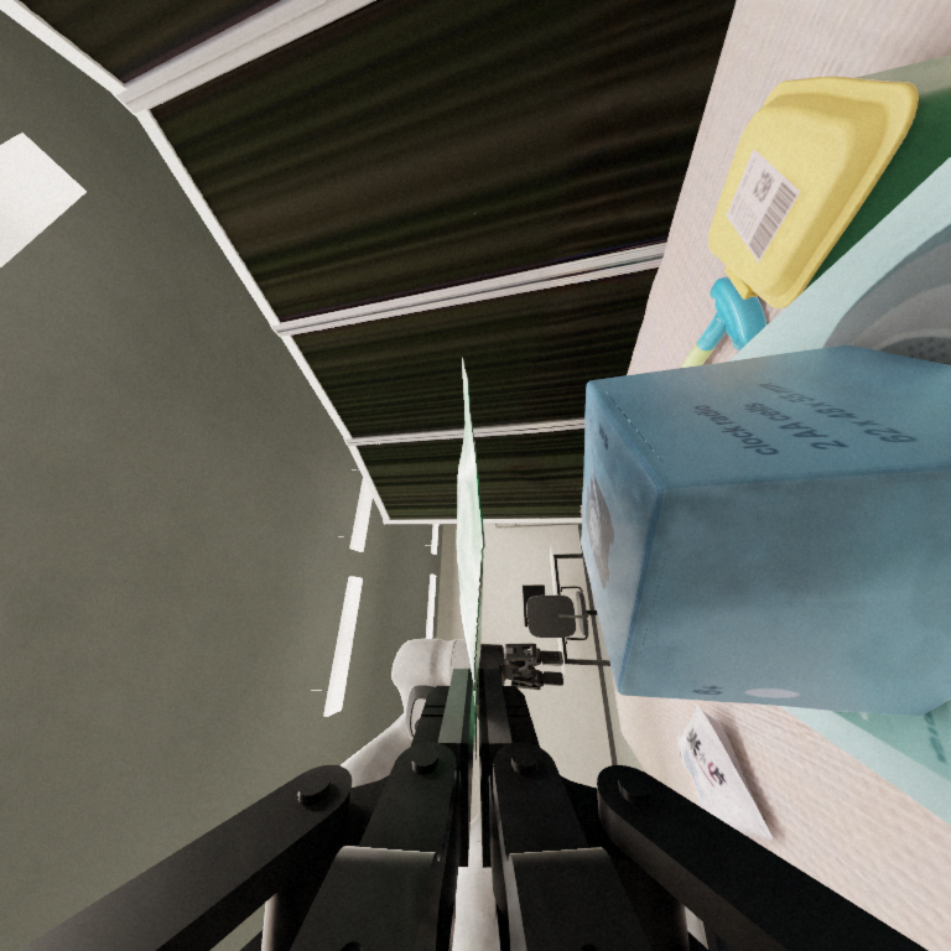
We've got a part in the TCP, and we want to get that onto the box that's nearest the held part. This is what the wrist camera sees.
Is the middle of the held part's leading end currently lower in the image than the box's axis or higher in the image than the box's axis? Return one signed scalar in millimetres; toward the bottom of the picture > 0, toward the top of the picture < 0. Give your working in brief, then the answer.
Leading end at [478, 544], box at [599, 530]
Gap along the axis ≈ 42.0 mm
Pushed straight on, it lands at [606, 540]
Its miss has a component of 10.3 px toward the bottom of the picture
Scale that way ≈ 3.06 px/mm
Offset = 10.3 / 3.06 = 3.4 mm
Answer: 3.4
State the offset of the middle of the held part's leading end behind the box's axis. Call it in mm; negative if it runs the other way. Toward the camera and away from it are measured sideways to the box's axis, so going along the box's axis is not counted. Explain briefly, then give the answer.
Leading end at [478, 544], box at [599, 530]
Gap along the axis ≈ 42.0 mm
Pushed straight on, it lands at [606, 540]
Its miss has a component of 4.9 px toward the viewer
Scale that way ≈ 0.63 px/mm
Offset = 4.9 / 0.63 = 7.8 mm
Answer: -7.8
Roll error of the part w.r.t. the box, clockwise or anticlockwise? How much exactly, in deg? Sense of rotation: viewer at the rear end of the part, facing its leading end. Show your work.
Across its leading end, its midline runs from [474, 490] to [484, 635]
Matched to the box, that would run from [474, 491] to [484, 634]
So it's rolled about 1° clockwise
Answer: clockwise, 1 degree
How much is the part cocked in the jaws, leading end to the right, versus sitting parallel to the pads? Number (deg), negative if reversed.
87
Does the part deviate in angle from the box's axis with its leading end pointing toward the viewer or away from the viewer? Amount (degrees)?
away, 14 degrees
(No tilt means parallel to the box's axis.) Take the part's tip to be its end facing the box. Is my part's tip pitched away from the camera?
Yes.
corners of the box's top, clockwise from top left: [584, 379], [659, 491], [616, 697], [580, 543]
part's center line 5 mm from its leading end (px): [464, 545]
